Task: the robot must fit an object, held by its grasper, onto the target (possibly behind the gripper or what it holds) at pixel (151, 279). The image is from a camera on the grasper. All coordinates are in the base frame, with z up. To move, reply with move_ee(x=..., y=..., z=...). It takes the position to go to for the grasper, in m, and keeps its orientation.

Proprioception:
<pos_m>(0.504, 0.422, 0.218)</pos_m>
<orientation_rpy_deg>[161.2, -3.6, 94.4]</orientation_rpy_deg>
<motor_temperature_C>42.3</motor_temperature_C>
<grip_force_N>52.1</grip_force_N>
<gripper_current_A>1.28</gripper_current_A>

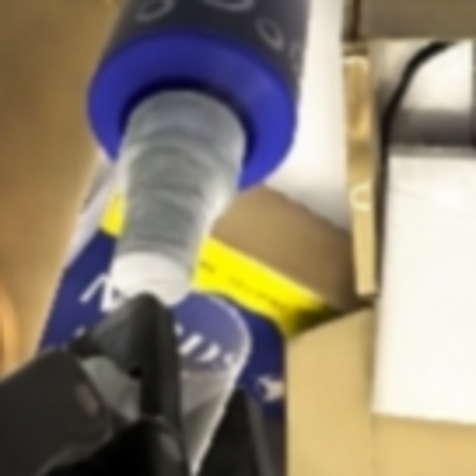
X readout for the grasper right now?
0.504 m

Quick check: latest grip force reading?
52.1 N

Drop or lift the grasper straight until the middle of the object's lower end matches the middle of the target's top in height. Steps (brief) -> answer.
Now at (0.504, 0.422, 0.218)
Move by (0.000, 0.000, -0.017)
x: 0.504 + 0.000 = 0.504
y: 0.422 + 0.000 = 0.422
z: 0.218 - 0.017 = 0.201
Answer: move_ee(x=0.504, y=0.422, z=0.201)

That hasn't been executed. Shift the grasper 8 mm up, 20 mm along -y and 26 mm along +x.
move_ee(x=0.530, y=0.402, z=0.226)
